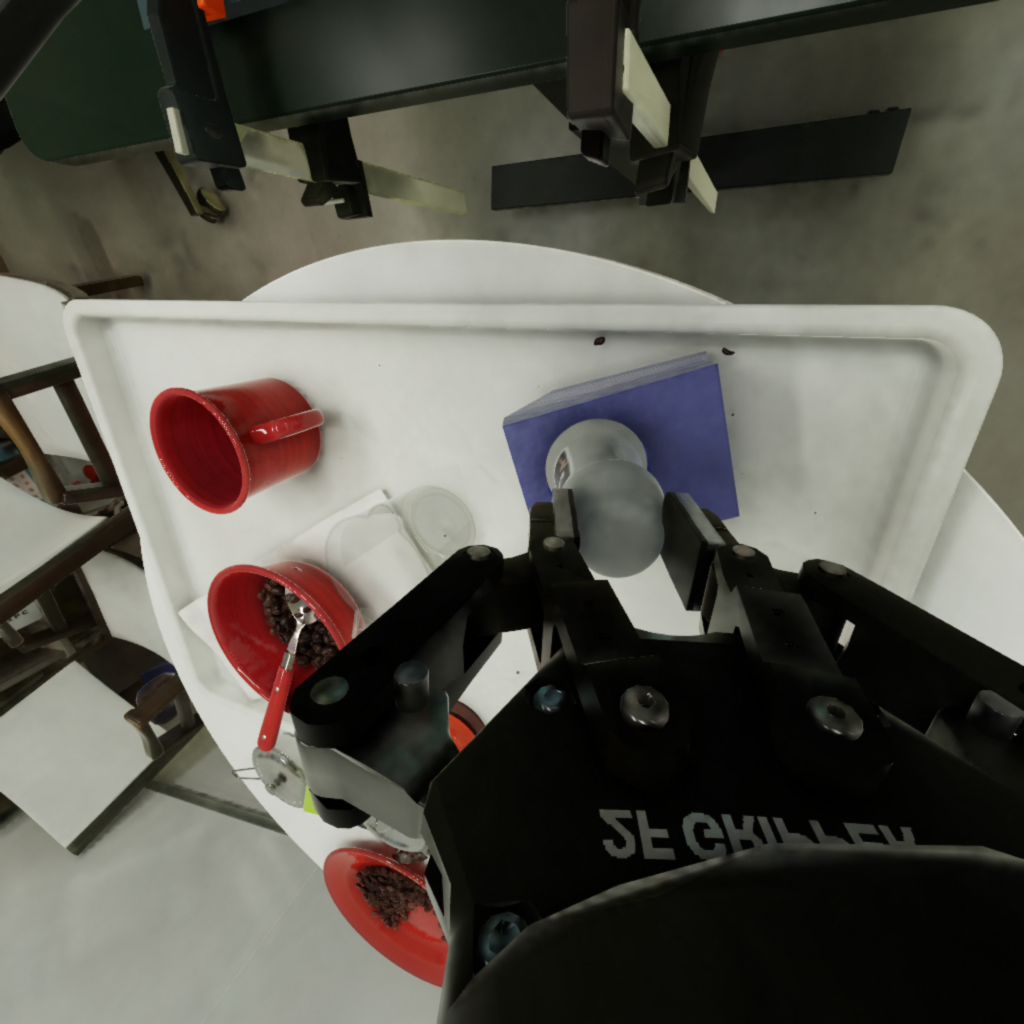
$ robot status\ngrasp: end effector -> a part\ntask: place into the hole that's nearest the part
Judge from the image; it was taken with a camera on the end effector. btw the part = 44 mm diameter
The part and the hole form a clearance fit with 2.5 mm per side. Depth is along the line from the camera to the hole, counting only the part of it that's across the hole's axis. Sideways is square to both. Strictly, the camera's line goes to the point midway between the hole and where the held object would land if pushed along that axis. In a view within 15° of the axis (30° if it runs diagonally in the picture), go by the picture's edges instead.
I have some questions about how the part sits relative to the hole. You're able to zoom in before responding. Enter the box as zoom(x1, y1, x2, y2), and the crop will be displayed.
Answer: zoom(470, 310, 740, 580)
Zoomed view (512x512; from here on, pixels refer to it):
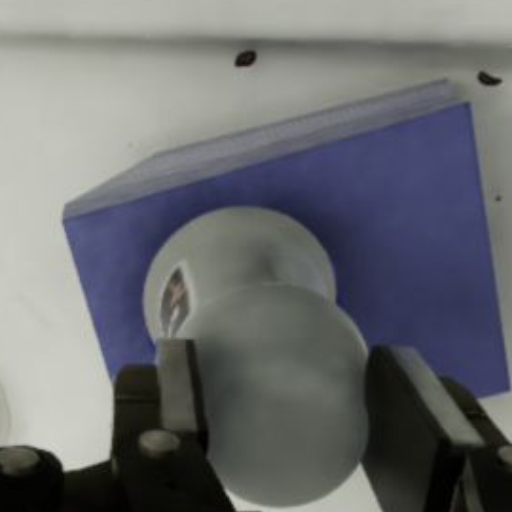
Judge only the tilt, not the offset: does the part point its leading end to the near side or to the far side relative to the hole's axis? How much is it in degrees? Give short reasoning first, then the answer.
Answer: Leading end at (237, 297)
50 mm back along its center line: (268, 390)
If it were straight, that would be at (275, 372)
The difference has a component of 14.0 px to the far side
At about 5.0 px/mm, that's 14.0 / 5.0 = 2.8 mm
Its tail end leans asin(2.8 / 50) = 3° that way, so its leading end points to the near side
Answer: Near side, 3°
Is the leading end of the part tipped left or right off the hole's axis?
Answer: Right
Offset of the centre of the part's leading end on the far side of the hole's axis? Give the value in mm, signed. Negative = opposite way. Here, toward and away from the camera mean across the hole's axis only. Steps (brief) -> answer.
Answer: Leading end at (237, 297), hole at (242, 312)
Gap along the axis ≈ 11.1 mm
Pushed straight in, it lands at (231, 285)
Its miss has a component of 29.1 px to the near side
Scale that way ≈ 3.87 px/mm
Offset = 29.1 / 3.87 = 7.5 mm
Answer: -7.5
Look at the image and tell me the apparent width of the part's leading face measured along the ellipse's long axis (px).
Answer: 192 px
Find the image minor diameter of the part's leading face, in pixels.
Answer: 175 px
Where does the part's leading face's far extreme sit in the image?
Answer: (276, 373)
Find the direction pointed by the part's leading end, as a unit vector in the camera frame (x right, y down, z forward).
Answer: [0.04, -0.43, 0.90]
